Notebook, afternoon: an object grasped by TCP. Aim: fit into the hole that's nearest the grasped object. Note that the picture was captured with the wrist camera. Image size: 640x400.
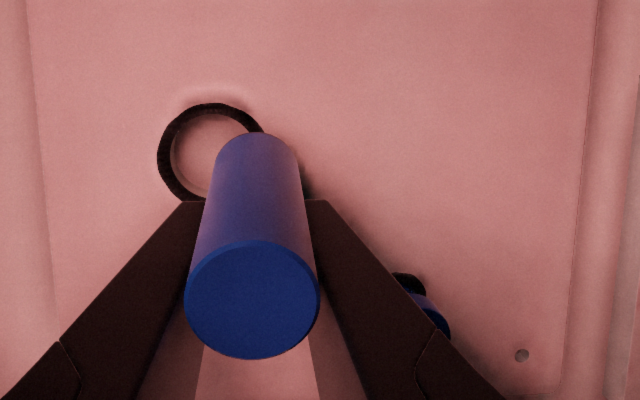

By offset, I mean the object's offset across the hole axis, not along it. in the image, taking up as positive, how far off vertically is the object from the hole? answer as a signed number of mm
-2 mm
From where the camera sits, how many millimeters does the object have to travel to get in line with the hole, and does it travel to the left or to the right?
8 mm, to the left
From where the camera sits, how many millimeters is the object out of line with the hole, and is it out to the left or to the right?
8 mm, to the right
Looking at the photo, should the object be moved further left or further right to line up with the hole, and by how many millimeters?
Further left, 8 mm
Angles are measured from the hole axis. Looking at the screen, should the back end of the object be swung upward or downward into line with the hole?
upward
